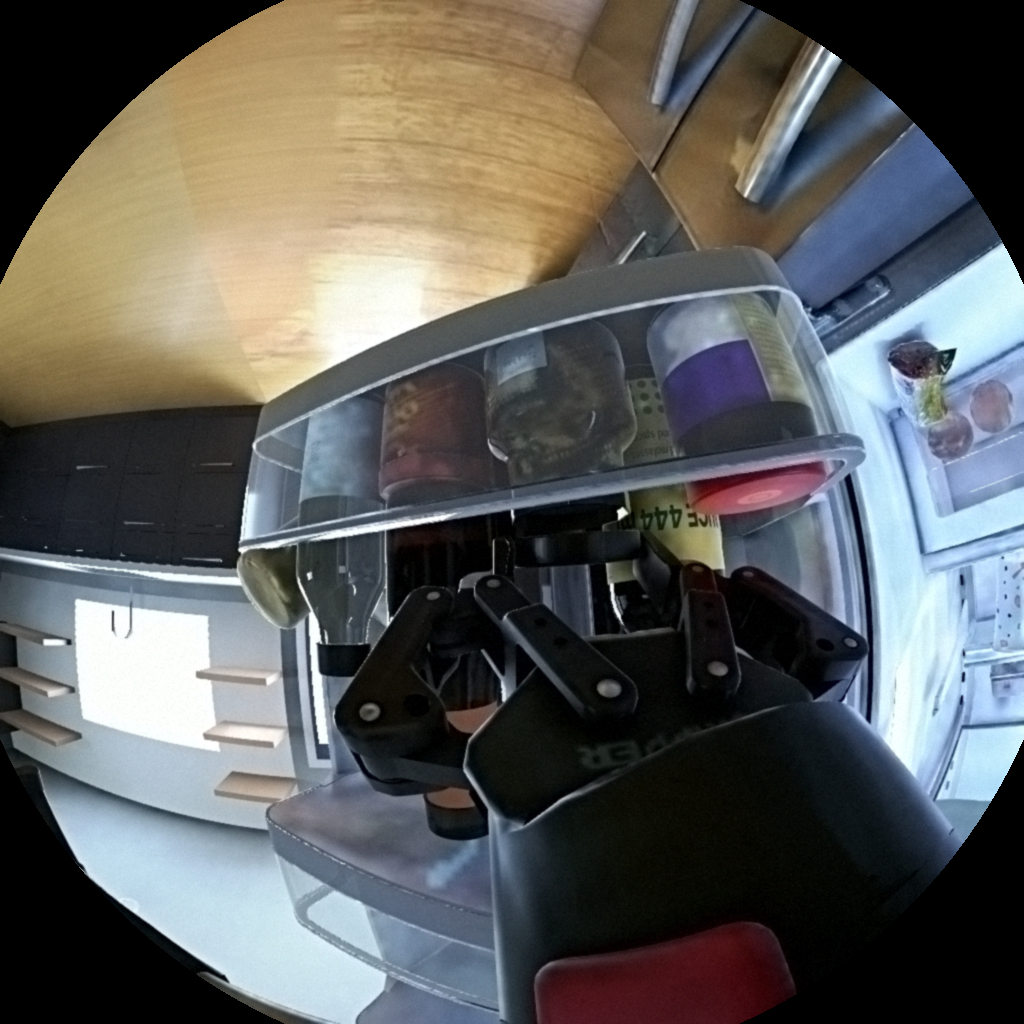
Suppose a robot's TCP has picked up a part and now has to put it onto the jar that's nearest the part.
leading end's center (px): (572, 536)
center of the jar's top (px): (571, 519)
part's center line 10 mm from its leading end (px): (574, 558)
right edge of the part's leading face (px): (638, 531)
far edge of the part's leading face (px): (572, 538)
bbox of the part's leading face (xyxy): [506, 529, 639, 541]
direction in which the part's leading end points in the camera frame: [-0.06, -0.99, 0.11]
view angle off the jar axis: 78°
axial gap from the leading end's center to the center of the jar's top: 6.8 mm

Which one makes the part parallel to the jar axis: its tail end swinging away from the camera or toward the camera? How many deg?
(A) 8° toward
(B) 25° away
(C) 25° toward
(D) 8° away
A

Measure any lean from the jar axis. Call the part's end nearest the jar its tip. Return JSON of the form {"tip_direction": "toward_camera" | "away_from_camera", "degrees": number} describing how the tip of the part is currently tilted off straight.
{"tip_direction": "toward_camera", "degrees": 8}

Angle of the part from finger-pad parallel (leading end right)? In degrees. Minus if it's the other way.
-1

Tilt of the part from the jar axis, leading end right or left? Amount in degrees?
right, 1°
